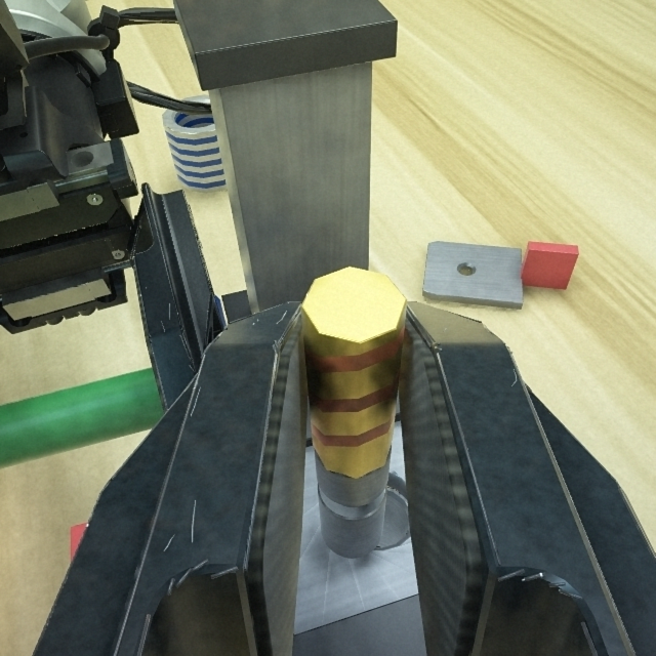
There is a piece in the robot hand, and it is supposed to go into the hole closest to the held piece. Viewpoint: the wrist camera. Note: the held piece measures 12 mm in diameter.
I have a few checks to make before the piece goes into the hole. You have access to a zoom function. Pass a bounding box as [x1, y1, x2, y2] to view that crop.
[250, 376, 530, 656]
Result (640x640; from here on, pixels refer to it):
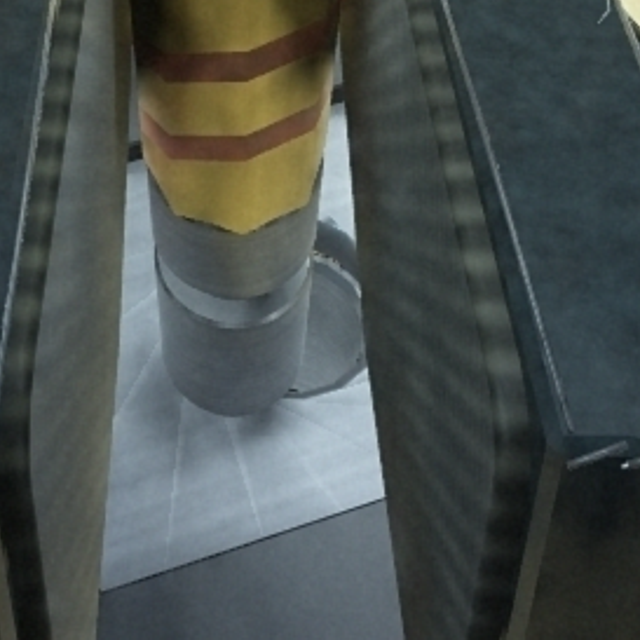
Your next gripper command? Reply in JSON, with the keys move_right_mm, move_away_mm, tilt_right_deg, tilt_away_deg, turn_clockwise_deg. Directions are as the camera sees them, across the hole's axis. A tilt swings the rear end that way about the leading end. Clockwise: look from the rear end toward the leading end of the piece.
{"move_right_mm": 4.9, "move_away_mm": 6.1, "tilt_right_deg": -1, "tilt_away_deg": 0, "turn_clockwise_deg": 0}
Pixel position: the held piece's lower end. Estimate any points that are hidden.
[232, 359]
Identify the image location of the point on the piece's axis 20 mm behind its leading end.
[233, 252]
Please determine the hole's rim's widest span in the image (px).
184
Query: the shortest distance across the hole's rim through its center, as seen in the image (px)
170
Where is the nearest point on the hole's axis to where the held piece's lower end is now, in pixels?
[290, 295]
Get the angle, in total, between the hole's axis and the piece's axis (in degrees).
1
